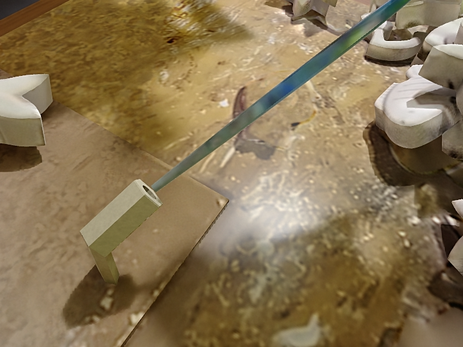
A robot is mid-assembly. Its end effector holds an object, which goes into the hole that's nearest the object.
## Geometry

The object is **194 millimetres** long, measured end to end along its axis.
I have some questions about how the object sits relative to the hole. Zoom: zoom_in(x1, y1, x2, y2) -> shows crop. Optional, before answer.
zoom_in(110, 130, 210, 230)
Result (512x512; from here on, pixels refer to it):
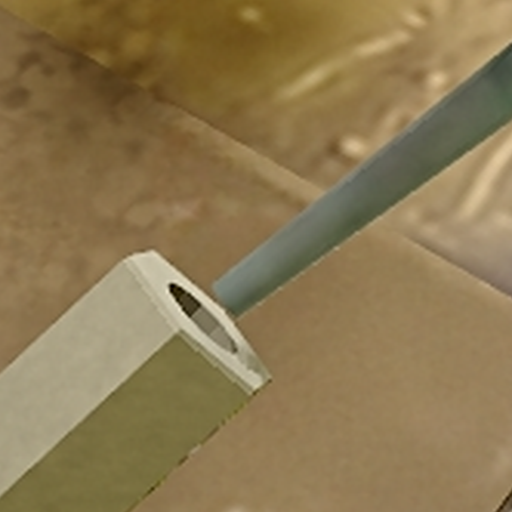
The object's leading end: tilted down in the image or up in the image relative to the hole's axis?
Up
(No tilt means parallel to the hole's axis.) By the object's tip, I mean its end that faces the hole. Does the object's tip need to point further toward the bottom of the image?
Yes
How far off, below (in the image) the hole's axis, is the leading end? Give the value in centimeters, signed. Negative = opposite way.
0.02
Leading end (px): [225, 302]
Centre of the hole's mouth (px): [203, 318]
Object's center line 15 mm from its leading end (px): [370, 189]
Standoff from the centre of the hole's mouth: 0.25 cm
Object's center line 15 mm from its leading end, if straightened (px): [359, 177]
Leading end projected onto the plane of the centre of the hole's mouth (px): [202, 323]
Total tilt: 5.4 deg
